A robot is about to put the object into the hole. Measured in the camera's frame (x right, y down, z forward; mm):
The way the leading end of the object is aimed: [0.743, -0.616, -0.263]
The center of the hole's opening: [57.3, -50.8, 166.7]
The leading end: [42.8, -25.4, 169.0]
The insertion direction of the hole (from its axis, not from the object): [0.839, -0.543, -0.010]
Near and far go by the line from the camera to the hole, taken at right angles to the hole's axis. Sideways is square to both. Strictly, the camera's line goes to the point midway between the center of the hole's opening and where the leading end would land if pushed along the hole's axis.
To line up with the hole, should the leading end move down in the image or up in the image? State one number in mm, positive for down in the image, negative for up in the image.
-13
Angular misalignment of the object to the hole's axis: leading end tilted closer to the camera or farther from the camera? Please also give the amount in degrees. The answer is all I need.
15° closer
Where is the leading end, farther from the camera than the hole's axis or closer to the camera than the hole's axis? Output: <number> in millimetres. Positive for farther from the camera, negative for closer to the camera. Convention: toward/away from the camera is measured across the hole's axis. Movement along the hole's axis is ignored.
+2
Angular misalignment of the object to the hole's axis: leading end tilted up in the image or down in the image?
Up
